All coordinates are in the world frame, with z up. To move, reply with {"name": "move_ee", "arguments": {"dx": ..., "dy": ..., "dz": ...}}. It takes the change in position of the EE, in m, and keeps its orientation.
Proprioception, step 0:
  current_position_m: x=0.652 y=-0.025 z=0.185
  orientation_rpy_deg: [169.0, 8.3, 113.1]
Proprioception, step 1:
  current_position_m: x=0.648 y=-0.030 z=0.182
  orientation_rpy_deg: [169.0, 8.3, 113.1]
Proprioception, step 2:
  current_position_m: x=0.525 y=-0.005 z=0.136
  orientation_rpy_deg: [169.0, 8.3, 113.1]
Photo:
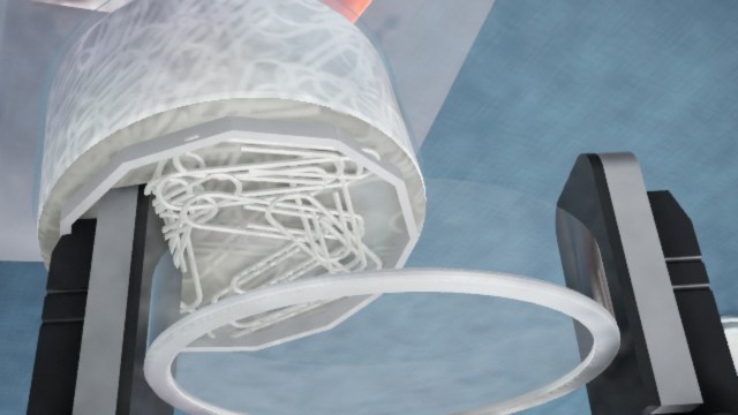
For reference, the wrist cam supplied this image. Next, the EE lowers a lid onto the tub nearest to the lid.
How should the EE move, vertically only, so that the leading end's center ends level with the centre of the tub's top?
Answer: {"name": "move_ee", "arguments": {"dx": 0.000, "dy": 0.000, "dz": -0.013}}
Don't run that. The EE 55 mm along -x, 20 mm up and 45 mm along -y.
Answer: {"name": "move_ee", "arguments": {"dx": -0.055, "dy": -0.045, "dz": 0.020}}
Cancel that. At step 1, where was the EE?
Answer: x=0.648 y=-0.030 z=0.182
